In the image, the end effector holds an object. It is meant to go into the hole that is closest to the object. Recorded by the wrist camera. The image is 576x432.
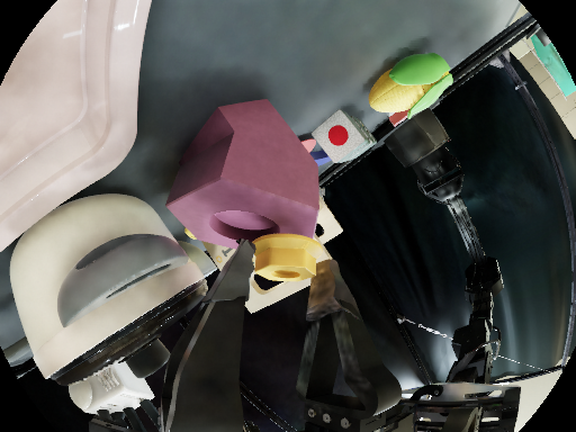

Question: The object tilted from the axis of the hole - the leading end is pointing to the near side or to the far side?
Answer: far side
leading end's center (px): [286, 248]
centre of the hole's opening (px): [244, 228]
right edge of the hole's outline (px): [280, 232]
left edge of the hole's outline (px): [209, 224]
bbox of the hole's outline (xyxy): [208, 210, 280, 242]
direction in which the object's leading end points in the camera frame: [0.04, -0.85, 0.52]
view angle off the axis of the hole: 66 deg
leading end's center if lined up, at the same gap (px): [241, 244]
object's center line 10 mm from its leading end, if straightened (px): [285, 268]
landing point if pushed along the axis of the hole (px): [287, 232]
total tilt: 3 deg
